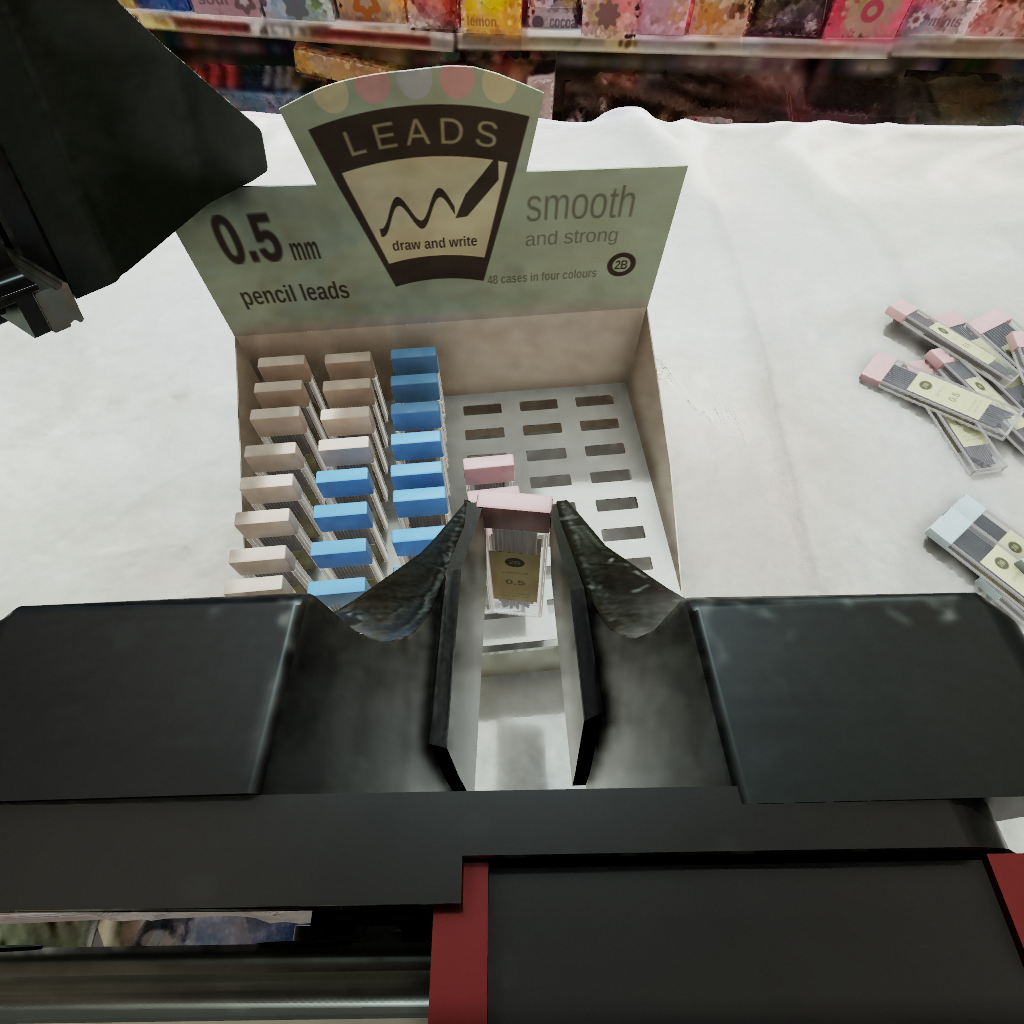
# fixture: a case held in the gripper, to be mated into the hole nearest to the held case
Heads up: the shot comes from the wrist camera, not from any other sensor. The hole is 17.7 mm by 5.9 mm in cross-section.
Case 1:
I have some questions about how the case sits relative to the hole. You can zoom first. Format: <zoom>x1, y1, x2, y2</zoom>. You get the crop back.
<zoom>440, 510, 610, 680</zoom>
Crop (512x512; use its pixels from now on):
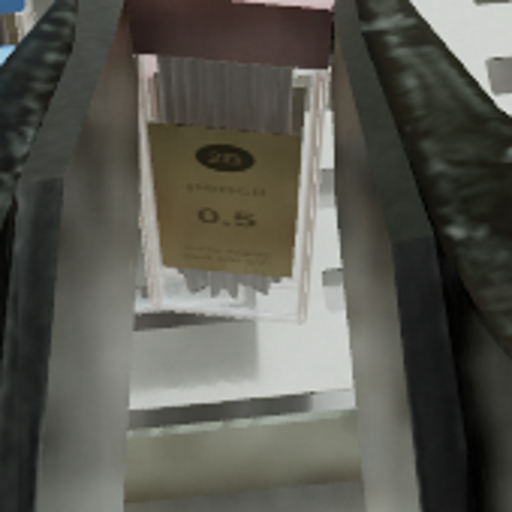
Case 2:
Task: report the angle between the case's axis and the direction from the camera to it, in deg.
20
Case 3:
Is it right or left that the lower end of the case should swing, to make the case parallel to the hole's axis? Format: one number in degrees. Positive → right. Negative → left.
-1
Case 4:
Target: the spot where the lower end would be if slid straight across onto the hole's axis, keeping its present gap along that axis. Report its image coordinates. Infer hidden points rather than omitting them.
(185, 247)
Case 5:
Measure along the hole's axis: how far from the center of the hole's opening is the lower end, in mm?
19 mm
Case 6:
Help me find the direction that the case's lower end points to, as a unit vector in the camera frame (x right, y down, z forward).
[0.01, 0.49, 0.87]
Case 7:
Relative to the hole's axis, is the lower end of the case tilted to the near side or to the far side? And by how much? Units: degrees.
0°
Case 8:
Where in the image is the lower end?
(230, 297)
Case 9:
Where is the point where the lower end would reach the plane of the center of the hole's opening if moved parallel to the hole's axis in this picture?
(229, 351)
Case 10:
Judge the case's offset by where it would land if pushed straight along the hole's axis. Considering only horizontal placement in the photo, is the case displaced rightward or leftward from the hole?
It's displaced rightward.
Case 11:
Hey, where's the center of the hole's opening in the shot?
(187, 304)
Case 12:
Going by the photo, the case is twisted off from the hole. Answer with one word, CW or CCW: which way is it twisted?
CW
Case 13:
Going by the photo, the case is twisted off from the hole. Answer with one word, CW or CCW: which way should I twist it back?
CCW
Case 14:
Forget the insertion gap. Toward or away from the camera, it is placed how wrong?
Too much toward the camera
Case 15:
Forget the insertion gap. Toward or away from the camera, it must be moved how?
Away from the camera
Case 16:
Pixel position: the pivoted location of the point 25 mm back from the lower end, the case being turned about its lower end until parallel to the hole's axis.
(232, 210)
